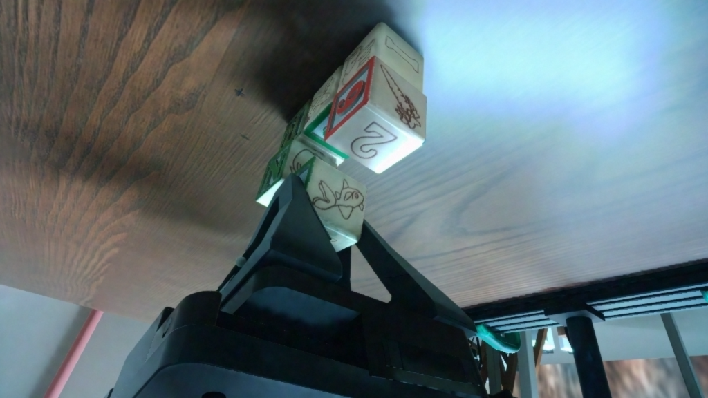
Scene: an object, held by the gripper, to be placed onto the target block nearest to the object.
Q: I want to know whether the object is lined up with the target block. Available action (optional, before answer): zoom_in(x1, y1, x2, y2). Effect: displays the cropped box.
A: zoom_in(230, 50, 440, 260)
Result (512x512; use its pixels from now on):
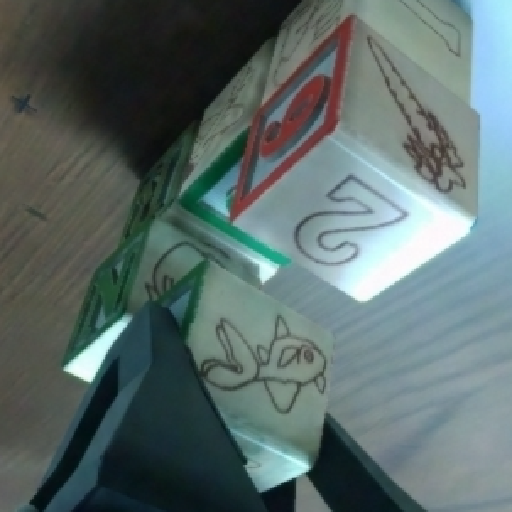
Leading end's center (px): (231, 326)
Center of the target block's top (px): (268, 203)
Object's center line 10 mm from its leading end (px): (221, 368)
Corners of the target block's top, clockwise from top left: (250, 123), (369, 204), (283, 270), (172, 203)
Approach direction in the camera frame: [0.13, -0.82, 0.56]
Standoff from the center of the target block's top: 31.0 mm
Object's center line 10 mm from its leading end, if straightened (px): (221, 368)
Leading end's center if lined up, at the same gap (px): (244, 317)
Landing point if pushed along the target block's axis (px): (256, 213)
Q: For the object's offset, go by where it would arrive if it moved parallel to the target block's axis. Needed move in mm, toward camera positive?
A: 3.8 mm
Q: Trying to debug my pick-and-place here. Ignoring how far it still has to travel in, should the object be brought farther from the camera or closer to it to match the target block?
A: Closer
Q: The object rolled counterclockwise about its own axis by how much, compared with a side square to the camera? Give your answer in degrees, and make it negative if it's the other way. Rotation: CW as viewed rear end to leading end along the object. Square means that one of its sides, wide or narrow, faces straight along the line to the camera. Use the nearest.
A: -27
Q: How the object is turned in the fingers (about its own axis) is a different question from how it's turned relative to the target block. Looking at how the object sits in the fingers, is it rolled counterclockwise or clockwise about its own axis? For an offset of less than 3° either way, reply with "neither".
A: neither
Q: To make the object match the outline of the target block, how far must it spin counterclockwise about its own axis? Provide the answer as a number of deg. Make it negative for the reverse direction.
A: 1
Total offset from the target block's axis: 4.4 mm
